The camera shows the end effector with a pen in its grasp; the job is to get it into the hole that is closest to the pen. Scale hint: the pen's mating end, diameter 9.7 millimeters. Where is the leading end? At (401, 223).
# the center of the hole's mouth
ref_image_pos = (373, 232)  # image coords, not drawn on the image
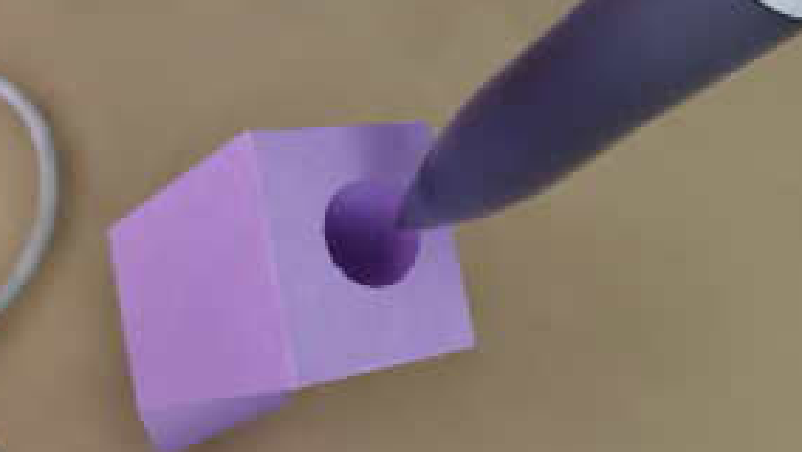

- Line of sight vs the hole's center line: 32°
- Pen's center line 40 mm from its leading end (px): (655, 33)
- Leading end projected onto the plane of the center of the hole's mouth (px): (370, 235)
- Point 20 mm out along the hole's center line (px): (487, 188)
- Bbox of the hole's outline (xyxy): [323, 179, 419, 287]

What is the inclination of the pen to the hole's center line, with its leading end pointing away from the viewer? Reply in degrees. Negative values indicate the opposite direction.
5

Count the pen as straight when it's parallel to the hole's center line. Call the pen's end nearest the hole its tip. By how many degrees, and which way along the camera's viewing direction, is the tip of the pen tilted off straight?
5° away from the camera
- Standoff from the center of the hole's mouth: 6 mm
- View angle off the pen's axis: 30°
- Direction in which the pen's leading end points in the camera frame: [-0.45, 0.31, 0.84]
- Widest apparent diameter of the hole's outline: 111 px
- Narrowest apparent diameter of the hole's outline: 94 px

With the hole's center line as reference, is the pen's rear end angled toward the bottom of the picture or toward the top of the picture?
Up

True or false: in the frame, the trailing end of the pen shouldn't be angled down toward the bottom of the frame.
False
